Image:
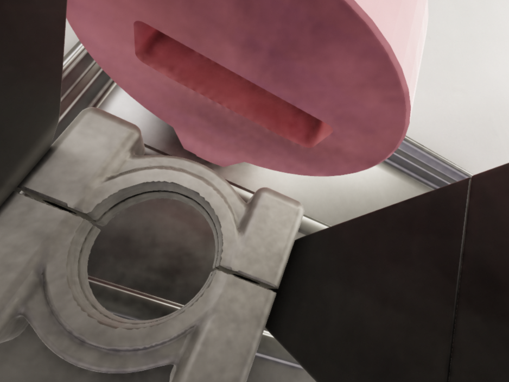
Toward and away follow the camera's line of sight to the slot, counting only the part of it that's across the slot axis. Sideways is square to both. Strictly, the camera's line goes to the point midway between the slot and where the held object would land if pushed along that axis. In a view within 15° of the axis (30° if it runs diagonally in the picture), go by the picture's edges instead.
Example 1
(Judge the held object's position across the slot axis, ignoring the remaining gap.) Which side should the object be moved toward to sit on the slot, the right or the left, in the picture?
left
